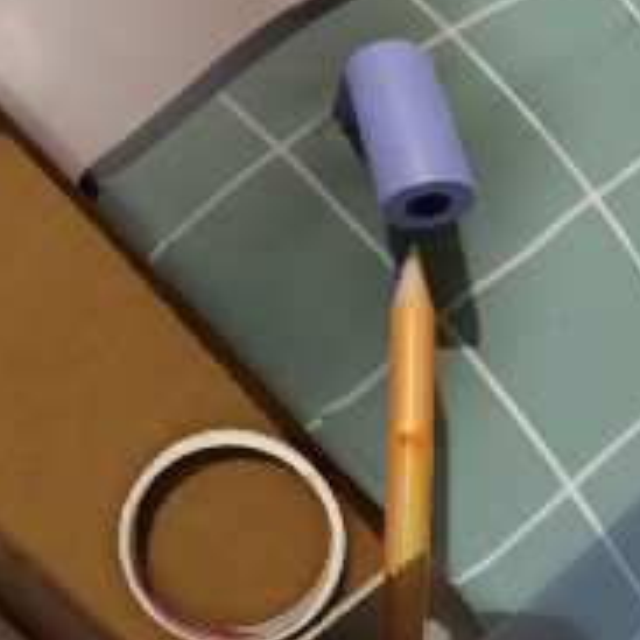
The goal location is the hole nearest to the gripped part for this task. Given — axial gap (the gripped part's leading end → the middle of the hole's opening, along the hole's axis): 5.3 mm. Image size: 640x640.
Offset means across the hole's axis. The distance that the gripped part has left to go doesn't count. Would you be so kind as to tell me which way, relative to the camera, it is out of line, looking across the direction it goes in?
Away from the camera
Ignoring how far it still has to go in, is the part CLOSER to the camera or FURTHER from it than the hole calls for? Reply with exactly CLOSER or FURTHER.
FURTHER
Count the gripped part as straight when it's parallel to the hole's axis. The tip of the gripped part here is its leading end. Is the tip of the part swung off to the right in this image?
Yes.
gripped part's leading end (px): (412, 242)
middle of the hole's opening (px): (429, 205)
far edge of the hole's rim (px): (431, 217)
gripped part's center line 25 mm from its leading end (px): (411, 371)
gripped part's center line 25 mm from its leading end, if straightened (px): (441, 369)
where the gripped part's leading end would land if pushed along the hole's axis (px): (406, 218)
